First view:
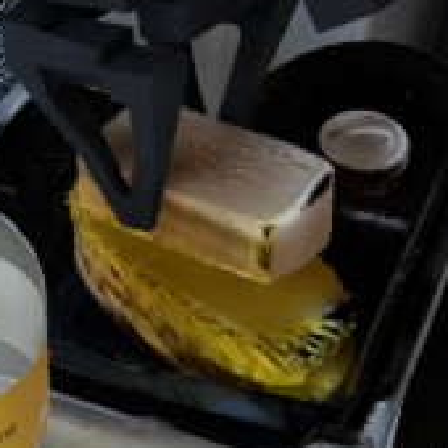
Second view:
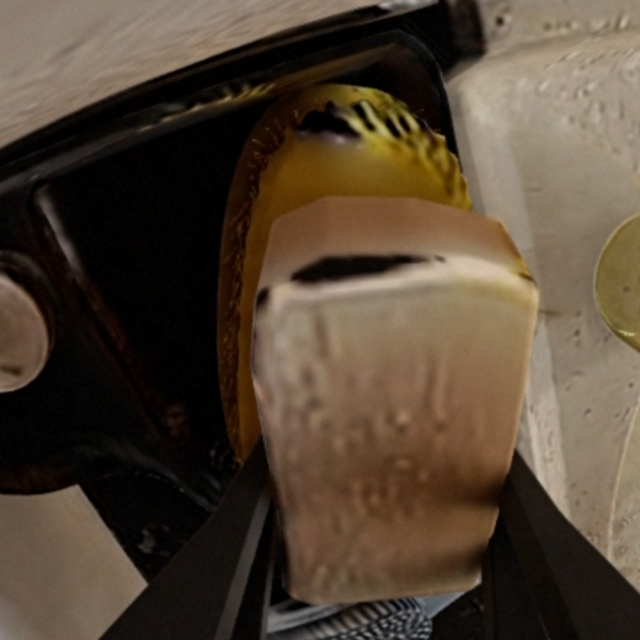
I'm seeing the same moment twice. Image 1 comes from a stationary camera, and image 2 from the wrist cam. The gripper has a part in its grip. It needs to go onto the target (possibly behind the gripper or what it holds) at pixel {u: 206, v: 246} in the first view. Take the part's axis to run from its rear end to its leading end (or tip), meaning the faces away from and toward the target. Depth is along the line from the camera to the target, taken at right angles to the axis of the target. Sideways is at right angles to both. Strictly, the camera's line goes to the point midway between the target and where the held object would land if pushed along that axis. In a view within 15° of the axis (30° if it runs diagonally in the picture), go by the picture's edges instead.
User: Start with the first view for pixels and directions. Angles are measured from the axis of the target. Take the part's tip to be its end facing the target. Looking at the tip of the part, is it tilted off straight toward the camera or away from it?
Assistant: Toward
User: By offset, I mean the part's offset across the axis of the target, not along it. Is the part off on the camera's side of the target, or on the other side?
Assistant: the camera's side
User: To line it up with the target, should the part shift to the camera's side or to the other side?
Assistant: the other side
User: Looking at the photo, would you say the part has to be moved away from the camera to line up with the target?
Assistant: Yes
